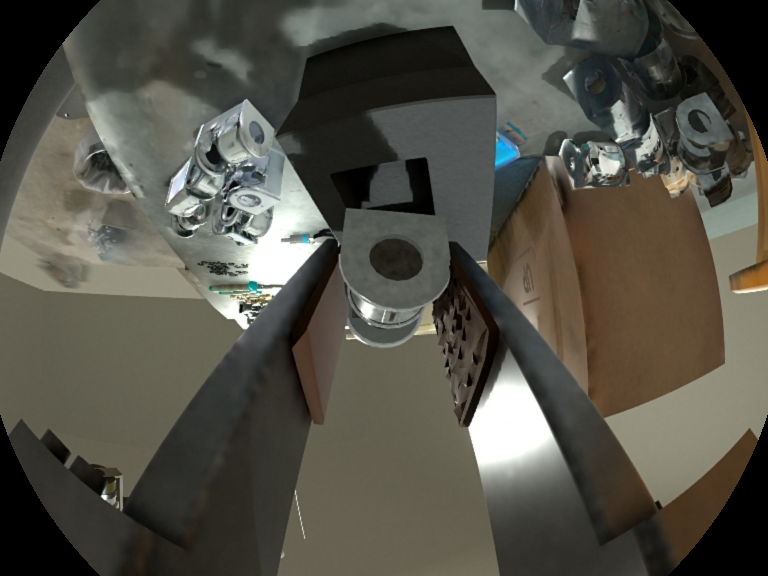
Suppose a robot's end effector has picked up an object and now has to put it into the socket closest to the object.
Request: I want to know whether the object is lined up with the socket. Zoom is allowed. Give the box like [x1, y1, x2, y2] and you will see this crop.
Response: [270, 110, 550, 390]
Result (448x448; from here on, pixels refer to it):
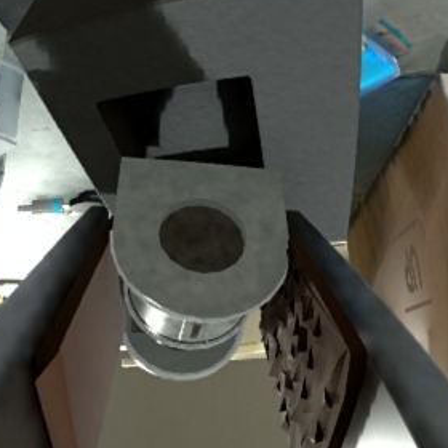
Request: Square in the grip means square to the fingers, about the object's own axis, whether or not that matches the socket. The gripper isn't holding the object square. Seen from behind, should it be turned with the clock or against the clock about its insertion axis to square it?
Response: It should be turned against the clock.
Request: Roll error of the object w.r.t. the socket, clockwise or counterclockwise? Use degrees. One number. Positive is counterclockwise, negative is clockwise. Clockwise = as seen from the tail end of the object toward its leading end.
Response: -19.5
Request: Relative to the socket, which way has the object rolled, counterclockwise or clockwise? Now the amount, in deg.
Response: clockwise, 19.5°
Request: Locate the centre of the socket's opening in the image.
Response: [191, 154]
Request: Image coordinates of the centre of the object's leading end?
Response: [190, 221]
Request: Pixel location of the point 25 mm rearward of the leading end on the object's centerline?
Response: [189, 335]
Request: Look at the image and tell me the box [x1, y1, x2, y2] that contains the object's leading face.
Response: [121, 157, 279, 268]
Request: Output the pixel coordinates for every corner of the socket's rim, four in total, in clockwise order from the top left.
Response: [94, 102], [250, 75], [269, 200], [149, 213]
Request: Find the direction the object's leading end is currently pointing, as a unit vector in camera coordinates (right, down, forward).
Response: [0.02, -0.89, 0.45]
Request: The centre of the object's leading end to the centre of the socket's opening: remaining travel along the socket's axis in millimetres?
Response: 19 mm
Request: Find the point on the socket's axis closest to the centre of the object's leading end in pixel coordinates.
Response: [189, 221]
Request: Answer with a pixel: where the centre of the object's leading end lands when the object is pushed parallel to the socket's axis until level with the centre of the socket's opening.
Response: [192, 155]
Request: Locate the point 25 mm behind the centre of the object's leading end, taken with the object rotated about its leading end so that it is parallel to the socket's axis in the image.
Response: [186, 334]
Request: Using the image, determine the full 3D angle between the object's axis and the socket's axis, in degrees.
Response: 1.6°
